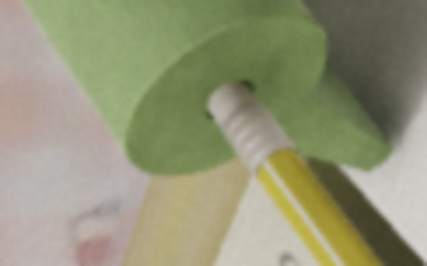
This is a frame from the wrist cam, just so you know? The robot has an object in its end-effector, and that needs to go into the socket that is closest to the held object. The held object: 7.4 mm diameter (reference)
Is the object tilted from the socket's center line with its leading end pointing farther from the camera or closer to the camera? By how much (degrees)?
6° farther
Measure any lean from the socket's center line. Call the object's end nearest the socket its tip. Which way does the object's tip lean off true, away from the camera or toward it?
Away
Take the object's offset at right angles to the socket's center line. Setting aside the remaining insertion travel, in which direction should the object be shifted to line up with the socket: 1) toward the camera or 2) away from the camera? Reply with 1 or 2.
2
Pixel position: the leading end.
(225, 95)
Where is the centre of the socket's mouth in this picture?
(230, 100)
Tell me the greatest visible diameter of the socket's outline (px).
57
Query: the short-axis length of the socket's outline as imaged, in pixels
29
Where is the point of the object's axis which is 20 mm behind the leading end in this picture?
(295, 189)
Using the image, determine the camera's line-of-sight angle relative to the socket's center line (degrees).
61
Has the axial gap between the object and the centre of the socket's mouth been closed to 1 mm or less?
Yes
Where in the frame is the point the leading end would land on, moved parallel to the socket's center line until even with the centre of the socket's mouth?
(224, 93)
